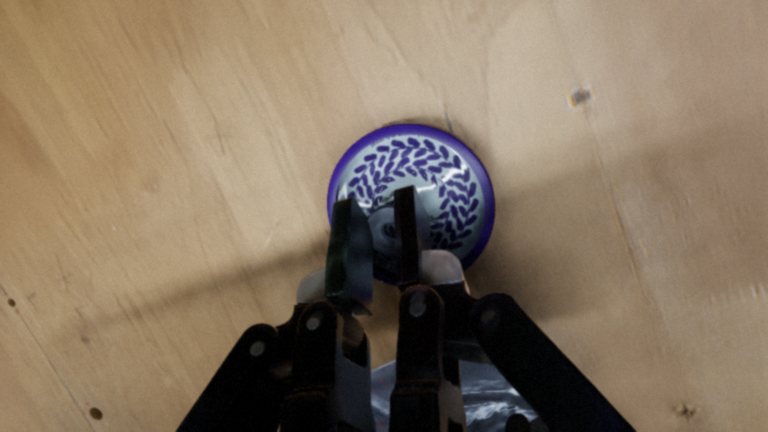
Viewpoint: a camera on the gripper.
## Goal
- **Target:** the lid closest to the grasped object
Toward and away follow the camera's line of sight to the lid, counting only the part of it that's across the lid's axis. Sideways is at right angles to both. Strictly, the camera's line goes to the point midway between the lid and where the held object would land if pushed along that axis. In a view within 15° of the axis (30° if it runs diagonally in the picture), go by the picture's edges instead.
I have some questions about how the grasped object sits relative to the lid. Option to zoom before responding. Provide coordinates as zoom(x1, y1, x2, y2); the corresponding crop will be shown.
zoom(260, 50, 540, 330)
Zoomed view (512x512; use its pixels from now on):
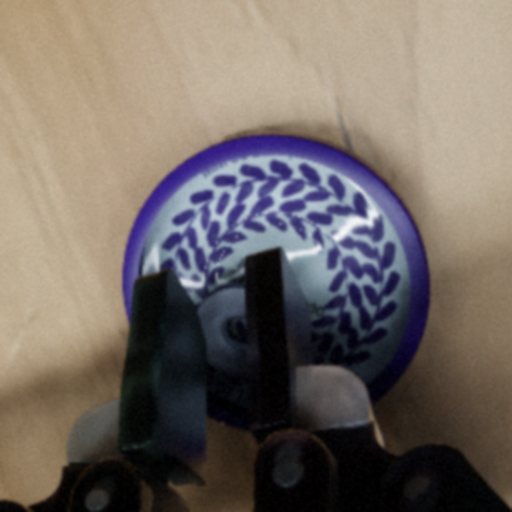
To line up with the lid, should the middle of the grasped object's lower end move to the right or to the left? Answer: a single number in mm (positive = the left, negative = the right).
-1.5
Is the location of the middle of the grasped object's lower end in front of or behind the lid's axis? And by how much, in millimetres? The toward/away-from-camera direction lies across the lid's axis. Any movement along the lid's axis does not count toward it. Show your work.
Leading end at (242, 328), lid at (269, 293)
Gap along the axis ≈ 4.4 mm
Pushed straight in, it lands at (246, 322)
Its miss has a component of 36.7 px away from the viewer
Scale that way ≈ 4.45 px/mm
Offset = 36.7 / 4.45 = 8.2 mm
Final answer: 8.2 mm behind
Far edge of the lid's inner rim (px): (210, 402)
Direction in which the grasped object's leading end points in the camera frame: [0.20, -0.33, 0.92]
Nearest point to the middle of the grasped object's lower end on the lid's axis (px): (266, 299)
